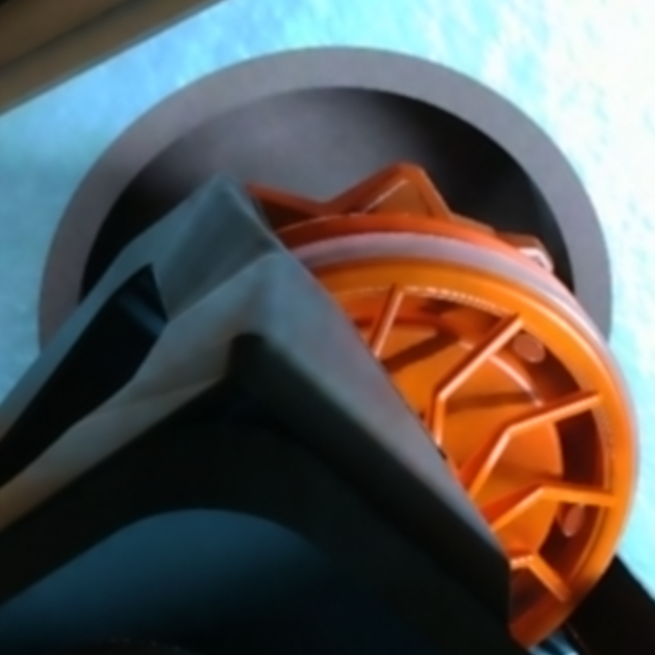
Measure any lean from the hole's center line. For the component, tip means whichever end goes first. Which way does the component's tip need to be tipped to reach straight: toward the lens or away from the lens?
Away from the lens, by 4.3°.
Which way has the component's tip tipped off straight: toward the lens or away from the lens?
Toward the lens, by 4.3°.
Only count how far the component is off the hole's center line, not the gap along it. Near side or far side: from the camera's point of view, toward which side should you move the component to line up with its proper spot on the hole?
Near side
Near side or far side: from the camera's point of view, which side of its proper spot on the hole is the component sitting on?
Far side
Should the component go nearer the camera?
Yes
